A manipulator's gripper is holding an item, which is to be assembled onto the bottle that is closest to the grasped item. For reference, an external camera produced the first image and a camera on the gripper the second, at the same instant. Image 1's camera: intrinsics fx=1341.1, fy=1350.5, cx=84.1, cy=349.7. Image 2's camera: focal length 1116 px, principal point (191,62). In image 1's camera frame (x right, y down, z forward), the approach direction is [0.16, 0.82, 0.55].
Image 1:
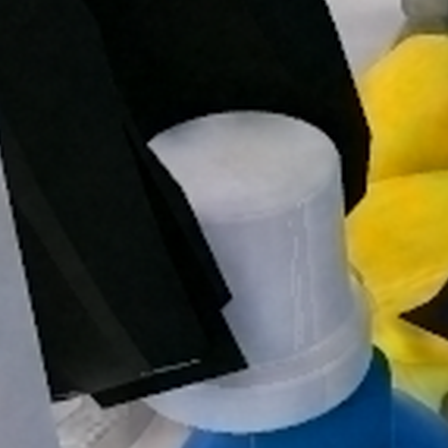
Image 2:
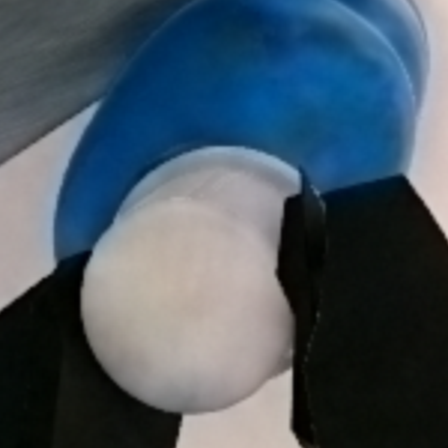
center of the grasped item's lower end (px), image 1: (247,356)
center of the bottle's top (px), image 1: (316,369)
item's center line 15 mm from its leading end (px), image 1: (238,234)
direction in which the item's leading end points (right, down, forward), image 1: [0.14, 0.80, 0.59]
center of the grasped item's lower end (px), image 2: (229,260)
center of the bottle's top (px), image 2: (180,222)
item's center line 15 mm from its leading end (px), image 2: (201,288)
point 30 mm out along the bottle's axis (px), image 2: (104,292)
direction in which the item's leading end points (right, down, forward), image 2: [0.21, -0.01, 0.98]
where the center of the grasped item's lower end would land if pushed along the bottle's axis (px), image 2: (234,253)
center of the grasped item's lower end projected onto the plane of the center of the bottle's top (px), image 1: (250,382)
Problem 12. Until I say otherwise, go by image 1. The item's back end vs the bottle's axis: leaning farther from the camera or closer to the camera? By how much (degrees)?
2.8 degrees closer
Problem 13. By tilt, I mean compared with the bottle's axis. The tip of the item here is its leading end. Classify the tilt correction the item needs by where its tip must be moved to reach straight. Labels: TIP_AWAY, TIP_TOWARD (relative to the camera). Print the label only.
TIP_TOWARD
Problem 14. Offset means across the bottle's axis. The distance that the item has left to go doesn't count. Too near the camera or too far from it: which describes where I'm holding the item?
Too near the camera.
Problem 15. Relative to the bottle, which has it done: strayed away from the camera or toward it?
toward
